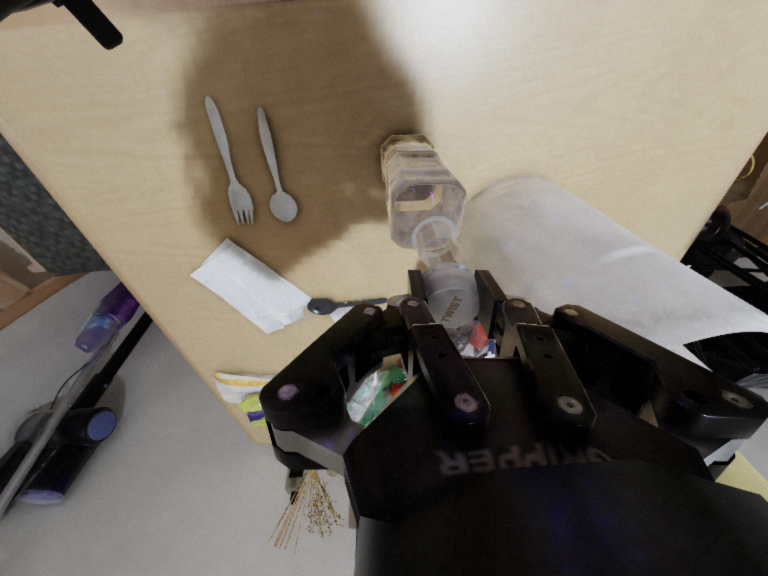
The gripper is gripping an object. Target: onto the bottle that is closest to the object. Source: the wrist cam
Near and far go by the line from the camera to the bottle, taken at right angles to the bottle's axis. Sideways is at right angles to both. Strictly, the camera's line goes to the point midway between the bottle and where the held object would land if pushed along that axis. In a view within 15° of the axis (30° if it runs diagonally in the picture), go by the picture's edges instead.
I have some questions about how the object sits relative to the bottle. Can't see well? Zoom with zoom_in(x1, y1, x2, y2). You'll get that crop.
zoom_in(390, 210, 500, 320)
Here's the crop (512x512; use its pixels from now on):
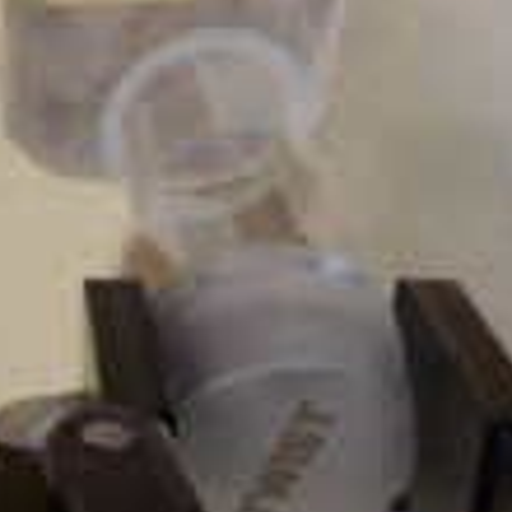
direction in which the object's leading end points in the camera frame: [0.03, -0.65, 0.76]
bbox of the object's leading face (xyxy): [133, 240, 394, 436]
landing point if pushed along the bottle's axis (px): [217, 214]
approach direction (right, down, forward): [-0.04, -0.63, 0.78]
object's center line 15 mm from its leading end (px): [278, 426]
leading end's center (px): [262, 344]
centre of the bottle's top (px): [231, 199]
